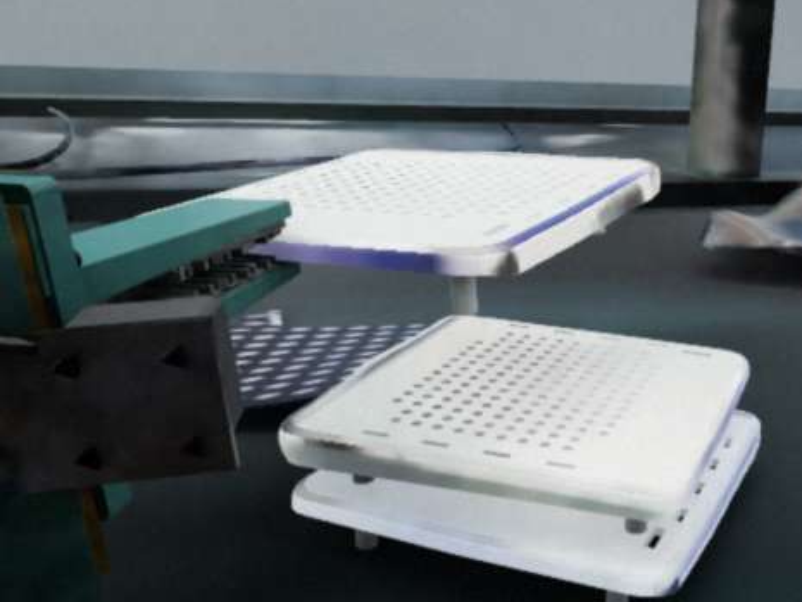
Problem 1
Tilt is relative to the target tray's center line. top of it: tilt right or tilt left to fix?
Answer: right
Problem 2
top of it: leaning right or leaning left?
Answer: left
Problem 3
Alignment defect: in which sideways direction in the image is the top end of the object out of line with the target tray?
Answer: Left
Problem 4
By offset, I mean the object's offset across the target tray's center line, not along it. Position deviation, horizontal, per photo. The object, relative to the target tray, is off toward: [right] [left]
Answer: Left
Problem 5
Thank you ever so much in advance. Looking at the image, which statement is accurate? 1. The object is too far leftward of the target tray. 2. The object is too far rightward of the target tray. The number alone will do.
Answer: 1
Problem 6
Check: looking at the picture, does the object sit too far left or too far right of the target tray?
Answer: Too far left
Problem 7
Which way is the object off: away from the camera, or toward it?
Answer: away
